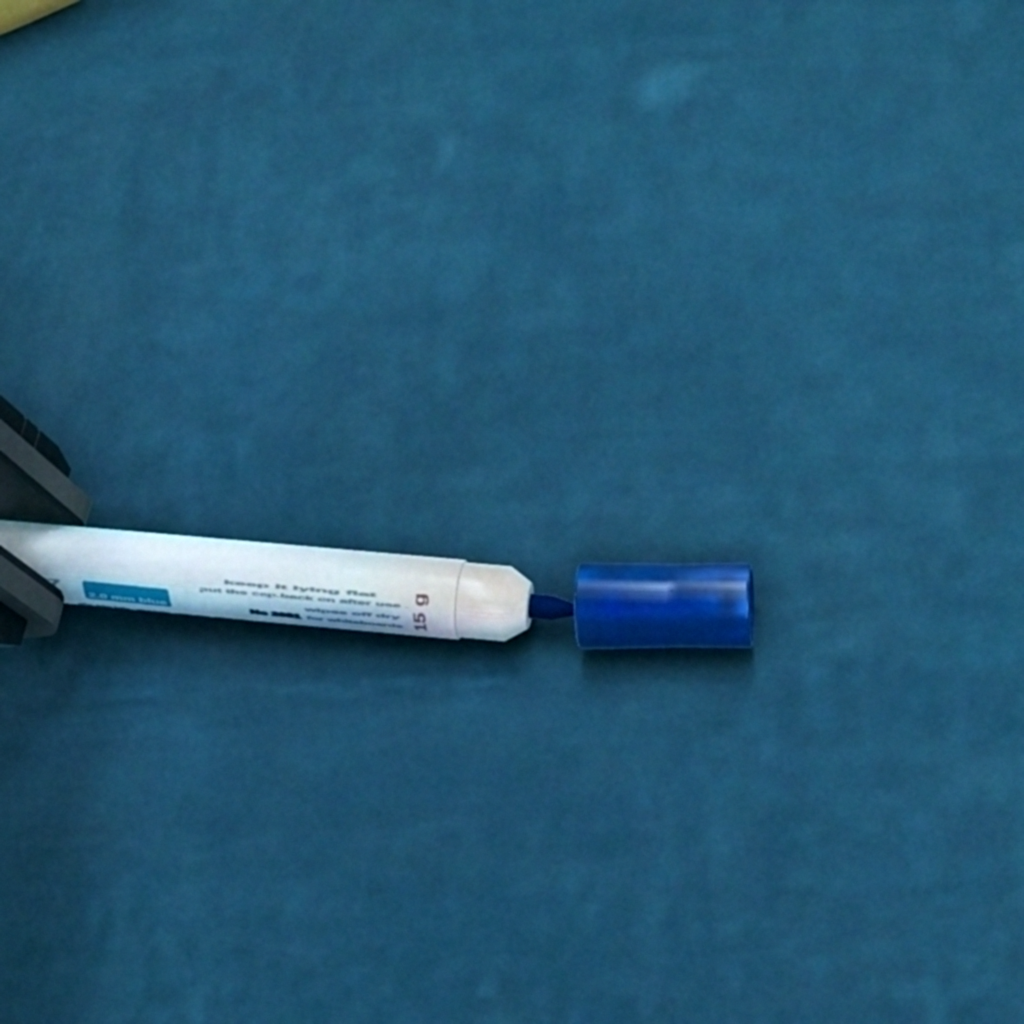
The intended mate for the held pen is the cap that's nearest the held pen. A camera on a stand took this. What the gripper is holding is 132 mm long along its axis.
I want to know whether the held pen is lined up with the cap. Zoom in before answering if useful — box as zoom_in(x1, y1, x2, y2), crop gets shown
zoom_in(420, 520, 610, 710)
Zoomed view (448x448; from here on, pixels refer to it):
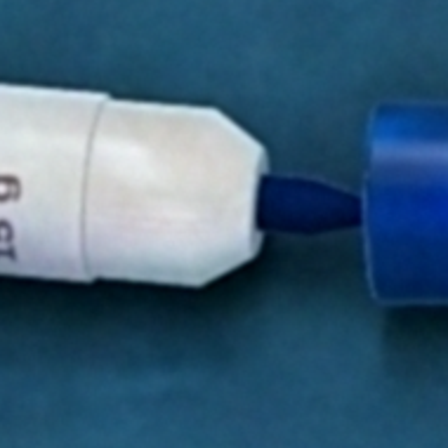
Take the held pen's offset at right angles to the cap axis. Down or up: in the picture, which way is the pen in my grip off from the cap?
down
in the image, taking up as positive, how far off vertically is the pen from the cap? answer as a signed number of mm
-0.7 mm
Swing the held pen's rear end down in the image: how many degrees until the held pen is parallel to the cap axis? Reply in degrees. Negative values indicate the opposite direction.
5
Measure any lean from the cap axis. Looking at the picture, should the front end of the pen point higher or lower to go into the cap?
higher
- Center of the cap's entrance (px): (378, 202)
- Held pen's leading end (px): (366, 211)
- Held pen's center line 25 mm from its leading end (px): (36, 182)
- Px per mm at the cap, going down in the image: 13.5
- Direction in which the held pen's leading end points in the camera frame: [0.98, 0.08, -0.15]
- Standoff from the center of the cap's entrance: 0.9 mm
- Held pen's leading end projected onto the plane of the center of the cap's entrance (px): (377, 211)
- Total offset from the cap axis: 0.7 mm
